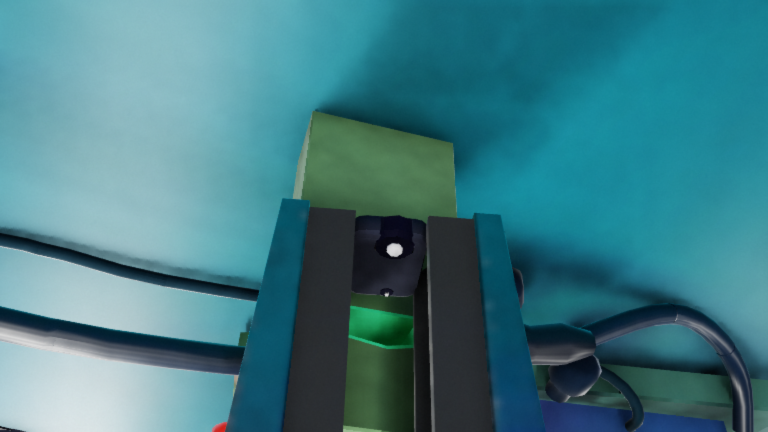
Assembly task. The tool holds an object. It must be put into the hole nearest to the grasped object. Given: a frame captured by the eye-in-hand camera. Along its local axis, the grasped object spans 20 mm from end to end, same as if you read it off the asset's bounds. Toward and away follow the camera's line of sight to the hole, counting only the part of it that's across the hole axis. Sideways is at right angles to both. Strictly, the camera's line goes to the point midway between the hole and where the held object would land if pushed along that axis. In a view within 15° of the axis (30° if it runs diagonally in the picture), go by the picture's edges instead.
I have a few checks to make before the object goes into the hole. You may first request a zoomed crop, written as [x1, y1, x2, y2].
[230, 190, 450, 410]
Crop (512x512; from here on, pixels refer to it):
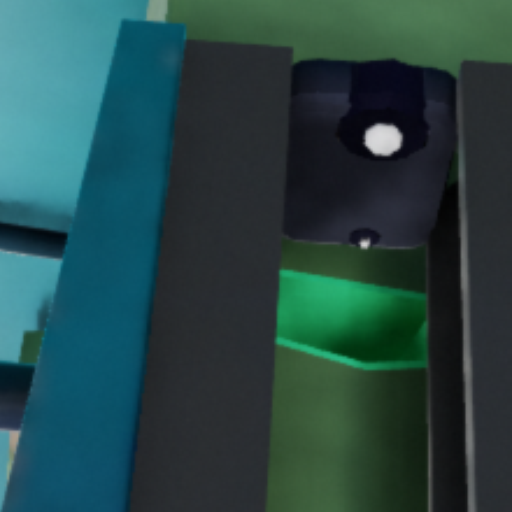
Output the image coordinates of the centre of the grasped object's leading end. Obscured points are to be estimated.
[350, 230]
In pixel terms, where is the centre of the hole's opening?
[351, 323]
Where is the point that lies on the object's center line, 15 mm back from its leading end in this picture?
[370, 116]
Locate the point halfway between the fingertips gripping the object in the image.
[363, 160]
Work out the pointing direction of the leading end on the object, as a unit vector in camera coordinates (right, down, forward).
[-0.10, 0.63, 0.77]
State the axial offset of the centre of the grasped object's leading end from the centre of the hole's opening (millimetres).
5.4 mm
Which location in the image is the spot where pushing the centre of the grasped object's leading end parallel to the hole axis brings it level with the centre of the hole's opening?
[331, 264]
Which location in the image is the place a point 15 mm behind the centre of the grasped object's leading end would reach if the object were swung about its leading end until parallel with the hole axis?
[409, 124]
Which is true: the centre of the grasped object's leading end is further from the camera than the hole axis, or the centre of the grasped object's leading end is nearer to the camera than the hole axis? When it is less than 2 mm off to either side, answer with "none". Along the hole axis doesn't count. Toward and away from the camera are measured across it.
Further
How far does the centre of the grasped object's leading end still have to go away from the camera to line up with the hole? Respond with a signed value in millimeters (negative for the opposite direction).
-4.0
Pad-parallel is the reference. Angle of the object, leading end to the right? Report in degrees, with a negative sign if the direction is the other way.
0
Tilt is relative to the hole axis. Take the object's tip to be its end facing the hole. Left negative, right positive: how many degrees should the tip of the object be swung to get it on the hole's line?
-10°
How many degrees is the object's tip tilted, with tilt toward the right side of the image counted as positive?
10°
